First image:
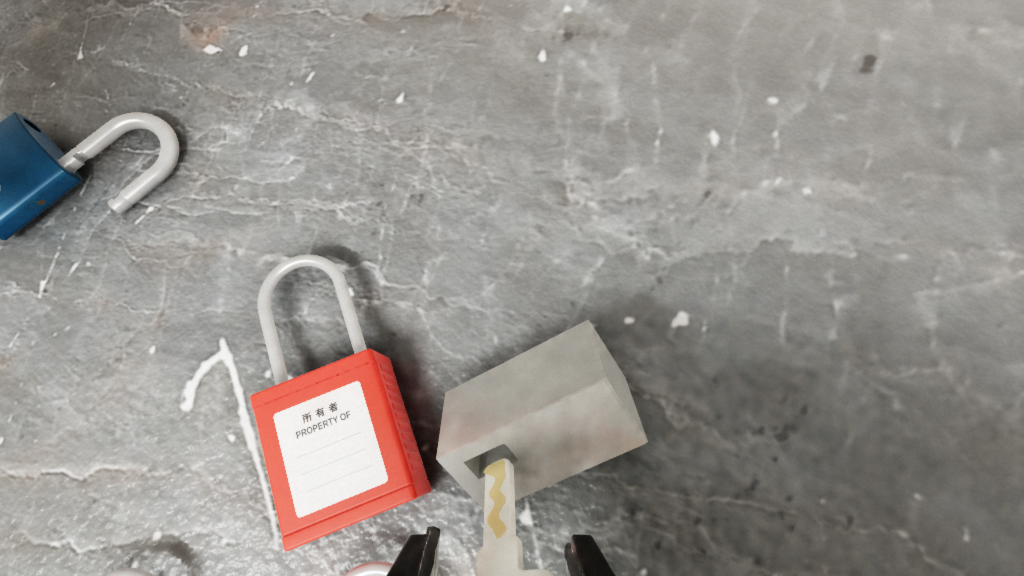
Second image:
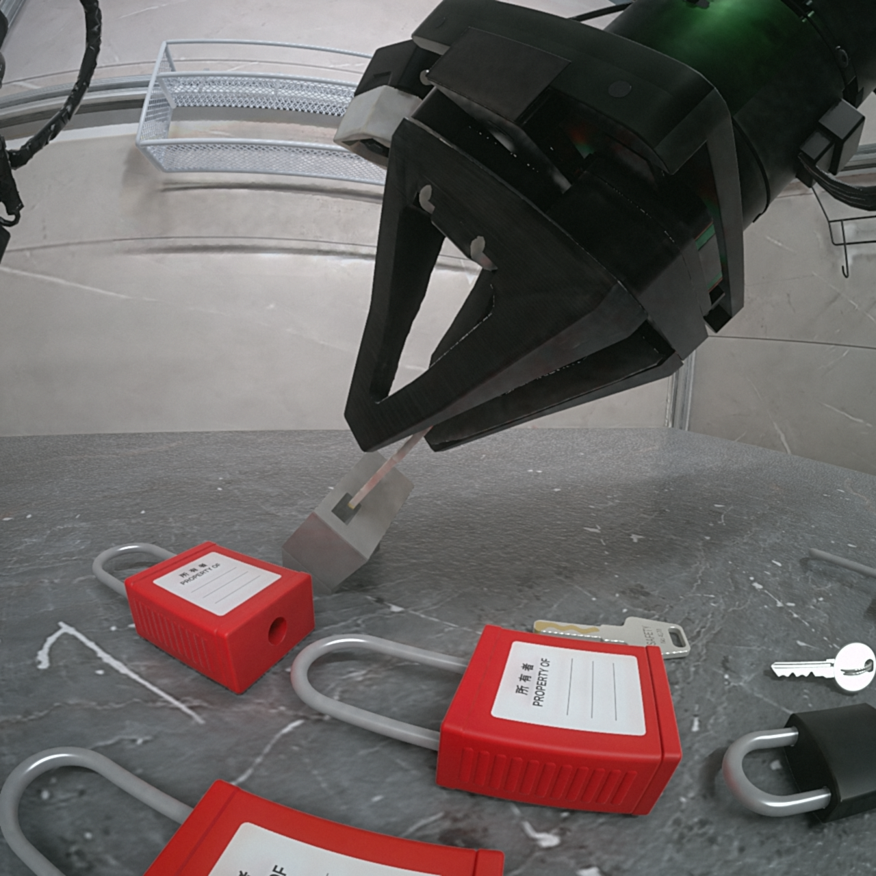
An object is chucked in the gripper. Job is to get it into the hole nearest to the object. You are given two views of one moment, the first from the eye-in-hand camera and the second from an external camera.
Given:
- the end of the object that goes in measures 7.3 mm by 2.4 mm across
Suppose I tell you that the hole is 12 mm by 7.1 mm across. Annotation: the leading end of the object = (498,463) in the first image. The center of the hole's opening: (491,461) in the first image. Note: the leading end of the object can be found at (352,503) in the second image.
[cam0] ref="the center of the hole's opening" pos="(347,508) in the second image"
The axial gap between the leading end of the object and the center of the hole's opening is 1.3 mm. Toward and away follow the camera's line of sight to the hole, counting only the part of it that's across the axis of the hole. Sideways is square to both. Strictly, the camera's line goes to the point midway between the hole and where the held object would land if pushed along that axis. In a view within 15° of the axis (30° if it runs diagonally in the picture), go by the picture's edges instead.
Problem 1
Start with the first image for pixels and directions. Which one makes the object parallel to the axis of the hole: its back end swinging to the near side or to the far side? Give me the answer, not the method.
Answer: Far side
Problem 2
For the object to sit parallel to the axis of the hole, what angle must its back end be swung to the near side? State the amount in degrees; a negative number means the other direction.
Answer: -2
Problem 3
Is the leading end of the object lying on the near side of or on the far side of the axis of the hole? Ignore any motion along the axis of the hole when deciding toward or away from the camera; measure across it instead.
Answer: Near side
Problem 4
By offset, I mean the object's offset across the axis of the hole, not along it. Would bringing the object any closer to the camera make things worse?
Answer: Yes
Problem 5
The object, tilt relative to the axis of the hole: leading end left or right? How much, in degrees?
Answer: 0°
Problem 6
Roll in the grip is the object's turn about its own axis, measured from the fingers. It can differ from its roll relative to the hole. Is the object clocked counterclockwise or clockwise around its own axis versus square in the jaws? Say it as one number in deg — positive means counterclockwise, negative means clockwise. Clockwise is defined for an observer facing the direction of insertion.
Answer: 31
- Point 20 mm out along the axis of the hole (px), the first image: (490,533)
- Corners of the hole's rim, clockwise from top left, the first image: (463,462), (504,443), (519,460), (478,479)
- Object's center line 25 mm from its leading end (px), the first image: (498,556)
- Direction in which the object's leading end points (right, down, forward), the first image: [-0.02, -0.44, 0.90]
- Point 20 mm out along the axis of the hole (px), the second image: (379,475)
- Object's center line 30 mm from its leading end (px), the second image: (403,449)
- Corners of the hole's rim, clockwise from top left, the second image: (347,491), (362,505), (347,525), (330,511)
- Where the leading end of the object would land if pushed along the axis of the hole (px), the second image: (350,505)
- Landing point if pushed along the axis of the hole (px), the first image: (498,459)
